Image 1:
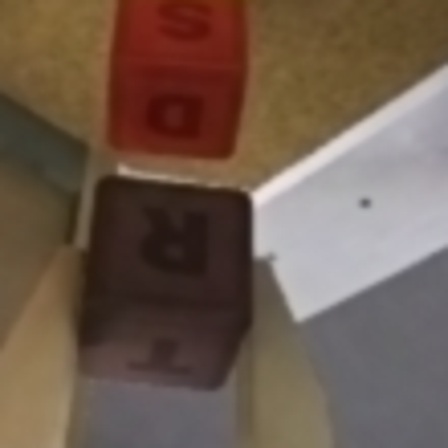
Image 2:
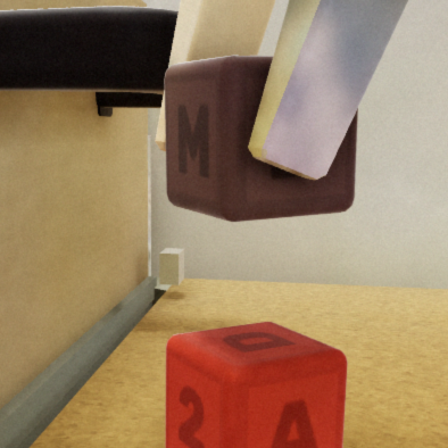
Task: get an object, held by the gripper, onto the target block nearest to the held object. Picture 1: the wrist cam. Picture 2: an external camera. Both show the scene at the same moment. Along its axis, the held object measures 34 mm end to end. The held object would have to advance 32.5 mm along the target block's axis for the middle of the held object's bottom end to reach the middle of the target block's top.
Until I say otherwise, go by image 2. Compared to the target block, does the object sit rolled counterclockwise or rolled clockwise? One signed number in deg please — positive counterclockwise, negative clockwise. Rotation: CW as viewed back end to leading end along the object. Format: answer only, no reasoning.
-3
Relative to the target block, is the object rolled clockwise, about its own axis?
Yes
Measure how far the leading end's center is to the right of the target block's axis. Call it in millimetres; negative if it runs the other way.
-0.3
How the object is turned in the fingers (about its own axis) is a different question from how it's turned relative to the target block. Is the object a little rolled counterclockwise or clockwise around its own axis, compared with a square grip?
Clockwise
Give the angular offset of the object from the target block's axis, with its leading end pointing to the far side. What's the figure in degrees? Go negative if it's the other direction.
2
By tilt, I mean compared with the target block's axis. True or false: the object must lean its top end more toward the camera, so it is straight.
False
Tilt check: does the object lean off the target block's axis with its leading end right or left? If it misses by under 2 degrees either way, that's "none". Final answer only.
none
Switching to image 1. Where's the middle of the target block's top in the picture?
(174, 117)
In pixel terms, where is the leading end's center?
(166, 221)
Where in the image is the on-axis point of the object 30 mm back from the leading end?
(159, 338)
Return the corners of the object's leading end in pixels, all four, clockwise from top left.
(99, 167), (252, 185), (224, 267), (89, 252)
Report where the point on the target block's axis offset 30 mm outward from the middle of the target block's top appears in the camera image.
(168, 212)
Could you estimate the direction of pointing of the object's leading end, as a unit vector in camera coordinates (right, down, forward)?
[0.11, -0.76, 0.64]
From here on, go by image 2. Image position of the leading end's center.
(256, 209)
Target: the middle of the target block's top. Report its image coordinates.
(254, 341)
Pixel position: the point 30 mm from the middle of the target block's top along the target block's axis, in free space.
(257, 220)
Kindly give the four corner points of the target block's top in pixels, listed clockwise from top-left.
(166, 332), (270, 318), (348, 349), (233, 369)
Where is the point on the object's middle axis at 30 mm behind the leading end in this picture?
(257, 79)
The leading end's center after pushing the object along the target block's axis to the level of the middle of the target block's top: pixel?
(253, 340)
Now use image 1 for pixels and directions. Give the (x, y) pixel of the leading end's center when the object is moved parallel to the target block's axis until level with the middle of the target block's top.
(173, 117)
